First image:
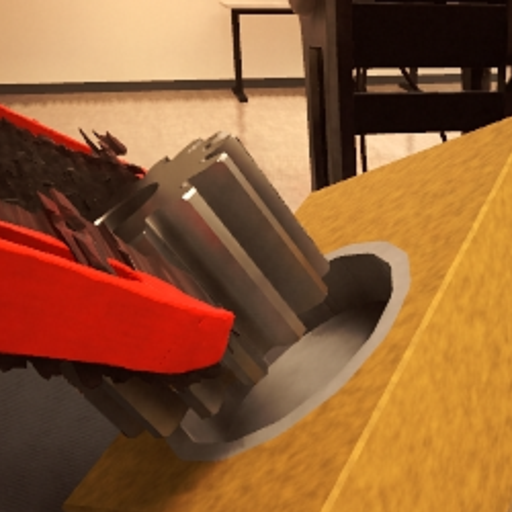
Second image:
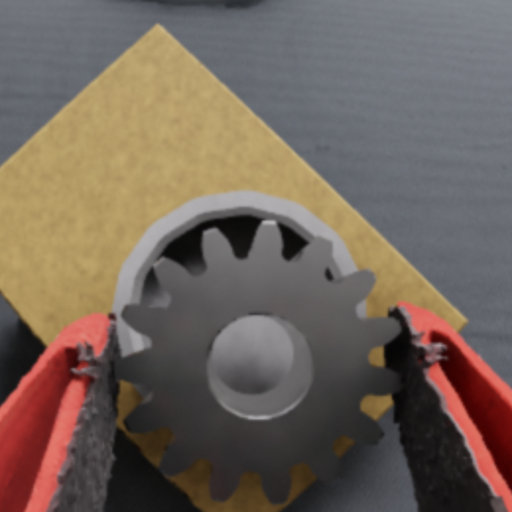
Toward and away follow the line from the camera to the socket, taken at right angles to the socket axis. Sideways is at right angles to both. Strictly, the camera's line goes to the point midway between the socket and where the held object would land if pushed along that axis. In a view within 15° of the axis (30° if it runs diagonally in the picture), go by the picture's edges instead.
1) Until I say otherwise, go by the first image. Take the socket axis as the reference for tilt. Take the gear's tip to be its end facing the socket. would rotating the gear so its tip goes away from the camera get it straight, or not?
no

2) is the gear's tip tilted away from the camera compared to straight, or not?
yes

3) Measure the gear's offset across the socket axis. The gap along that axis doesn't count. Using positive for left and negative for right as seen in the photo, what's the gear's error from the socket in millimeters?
+7 mm

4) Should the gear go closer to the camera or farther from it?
Farther

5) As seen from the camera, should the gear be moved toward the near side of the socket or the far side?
far

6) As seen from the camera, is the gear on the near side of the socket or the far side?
near
